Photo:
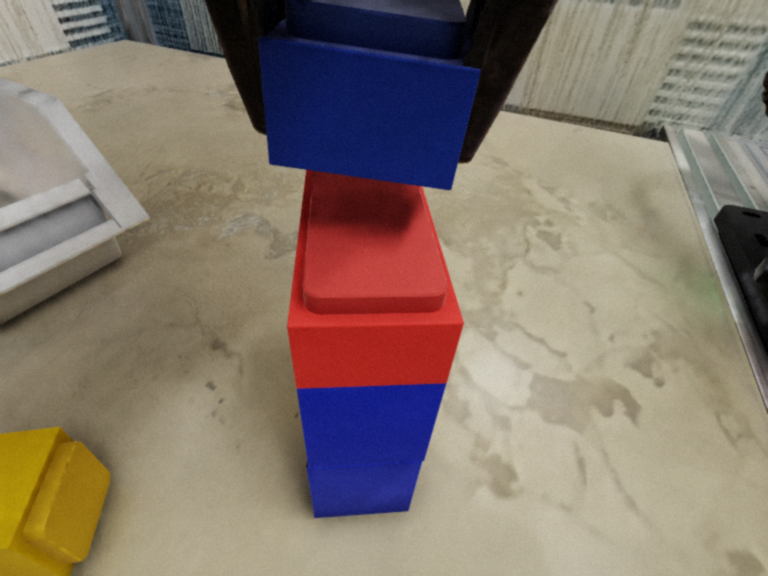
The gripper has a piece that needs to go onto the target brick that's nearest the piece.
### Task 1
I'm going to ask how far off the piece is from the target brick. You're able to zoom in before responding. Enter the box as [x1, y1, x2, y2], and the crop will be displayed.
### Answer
[60, 0, 530, 470]
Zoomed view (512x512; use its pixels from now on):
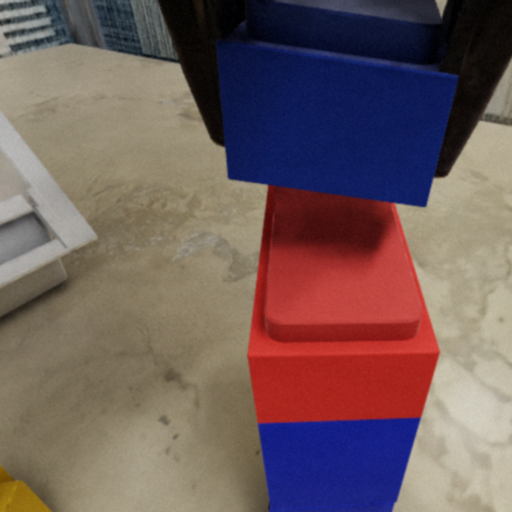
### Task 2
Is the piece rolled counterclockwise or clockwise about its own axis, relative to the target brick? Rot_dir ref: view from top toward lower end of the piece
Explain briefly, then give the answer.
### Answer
Across its lower end, its midline runs from [252, 140] to [423, 165]
Matched to the target brick, that would run from [250, 146] to [421, 159]
So it's rolled about 10° clockwise
So: Clockwise
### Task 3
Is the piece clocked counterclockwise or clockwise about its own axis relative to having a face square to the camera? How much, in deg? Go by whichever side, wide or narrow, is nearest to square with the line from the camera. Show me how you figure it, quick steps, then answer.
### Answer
Across its lower end, its midline runs from [252, 140] to [423, 165]
Square to the camera, that would run from [251, 143] to [422, 162]
So it's rolled about 4° clockwise
So: 4 degrees clockwise
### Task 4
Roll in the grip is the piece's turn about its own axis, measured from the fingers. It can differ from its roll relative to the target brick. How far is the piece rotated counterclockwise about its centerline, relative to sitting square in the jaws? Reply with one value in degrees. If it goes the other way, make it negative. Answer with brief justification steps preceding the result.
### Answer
Across its lower end, its midline runs from [252, 140] to [423, 165]
Square in the fingers, that would run from [252, 140] to [423, 165]
So it's rolled about 0°
So: 0
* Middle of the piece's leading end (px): [338, 153]
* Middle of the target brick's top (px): [336, 225]
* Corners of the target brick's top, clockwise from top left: [277, 163], [381, 165], [427, 321], [261, 323]
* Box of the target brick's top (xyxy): [261, 163, 427, 323]
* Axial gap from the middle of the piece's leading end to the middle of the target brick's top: 15.5 mm
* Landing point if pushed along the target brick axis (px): [335, 225]
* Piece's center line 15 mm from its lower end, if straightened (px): [341, 62]
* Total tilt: 3 degrees
